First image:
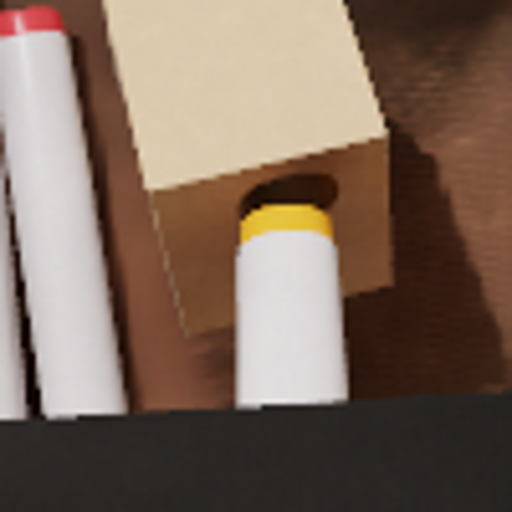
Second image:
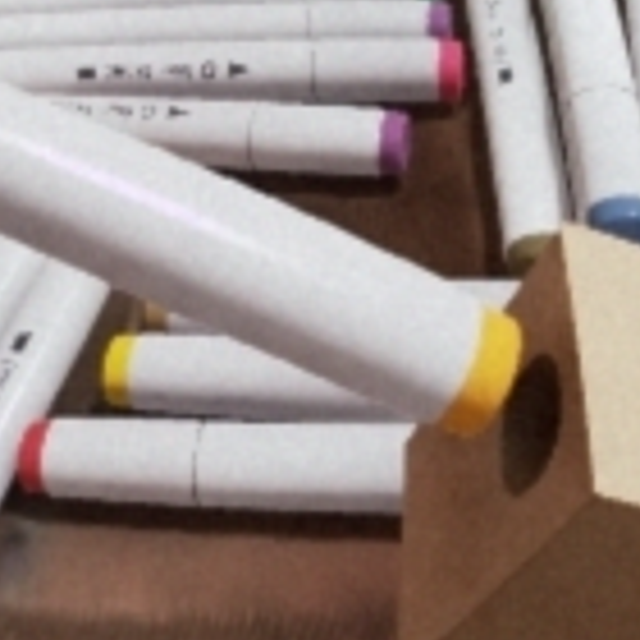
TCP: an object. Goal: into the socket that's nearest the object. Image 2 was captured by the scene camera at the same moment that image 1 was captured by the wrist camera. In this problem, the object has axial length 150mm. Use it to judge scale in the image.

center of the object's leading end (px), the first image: (286, 224)
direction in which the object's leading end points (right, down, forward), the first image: [-0.09, -0.79, 0.60]

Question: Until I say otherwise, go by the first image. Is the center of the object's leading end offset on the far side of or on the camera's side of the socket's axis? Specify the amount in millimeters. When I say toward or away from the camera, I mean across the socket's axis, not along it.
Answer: 4 mm to the camera's side

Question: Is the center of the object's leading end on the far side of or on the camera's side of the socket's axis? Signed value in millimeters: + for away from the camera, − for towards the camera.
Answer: -4
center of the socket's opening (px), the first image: (288, 200)

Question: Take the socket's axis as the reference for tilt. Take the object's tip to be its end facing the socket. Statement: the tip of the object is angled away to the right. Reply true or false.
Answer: true

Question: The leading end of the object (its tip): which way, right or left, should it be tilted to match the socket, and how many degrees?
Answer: Left, 11.1°
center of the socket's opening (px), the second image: (529, 424)

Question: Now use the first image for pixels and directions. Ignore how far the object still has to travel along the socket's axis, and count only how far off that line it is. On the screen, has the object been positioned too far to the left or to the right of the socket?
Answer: It has been positioned too far to the left.

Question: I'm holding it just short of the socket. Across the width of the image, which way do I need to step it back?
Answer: To the right.
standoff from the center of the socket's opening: 7 mm
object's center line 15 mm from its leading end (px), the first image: (289, 307)
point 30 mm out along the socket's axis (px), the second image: (294, 362)
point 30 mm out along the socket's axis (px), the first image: (333, 361)
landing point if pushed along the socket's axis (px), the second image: (544, 393)
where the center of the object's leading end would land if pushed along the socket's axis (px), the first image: (276, 190)
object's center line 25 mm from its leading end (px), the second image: (300, 290)
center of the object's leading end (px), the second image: (495, 380)

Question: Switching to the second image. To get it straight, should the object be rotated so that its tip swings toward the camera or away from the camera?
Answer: Away from the camera

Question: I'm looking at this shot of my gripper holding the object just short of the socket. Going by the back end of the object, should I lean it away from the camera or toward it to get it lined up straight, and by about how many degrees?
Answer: Toward the camera, 6.7°

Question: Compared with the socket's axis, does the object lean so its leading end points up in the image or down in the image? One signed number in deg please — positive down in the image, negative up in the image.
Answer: 9.1

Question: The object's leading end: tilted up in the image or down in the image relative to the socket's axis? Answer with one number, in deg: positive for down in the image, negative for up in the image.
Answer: 9.1
